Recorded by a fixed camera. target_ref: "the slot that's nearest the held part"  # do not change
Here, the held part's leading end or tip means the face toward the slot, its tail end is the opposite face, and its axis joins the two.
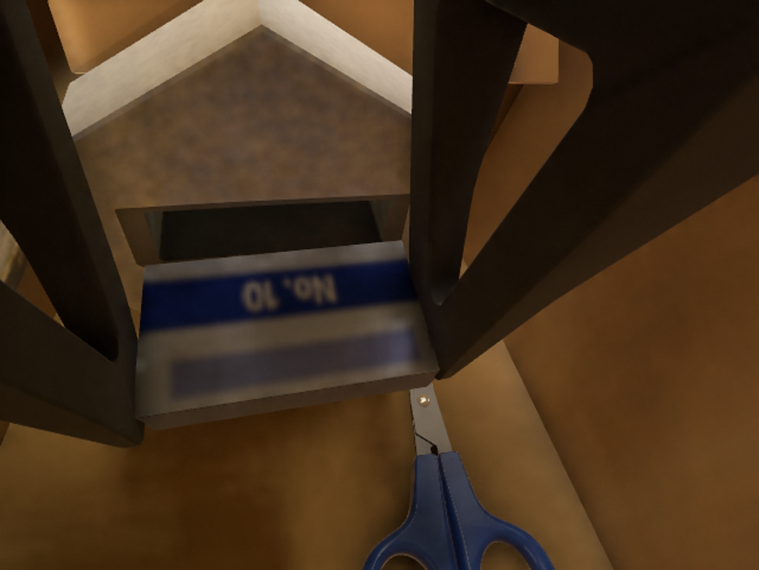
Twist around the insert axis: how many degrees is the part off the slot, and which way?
2°, counterclockwise
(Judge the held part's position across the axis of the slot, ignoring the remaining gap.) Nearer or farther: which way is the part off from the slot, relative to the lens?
Nearer
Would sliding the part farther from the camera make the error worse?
No
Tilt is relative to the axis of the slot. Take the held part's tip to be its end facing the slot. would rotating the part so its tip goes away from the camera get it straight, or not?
yes
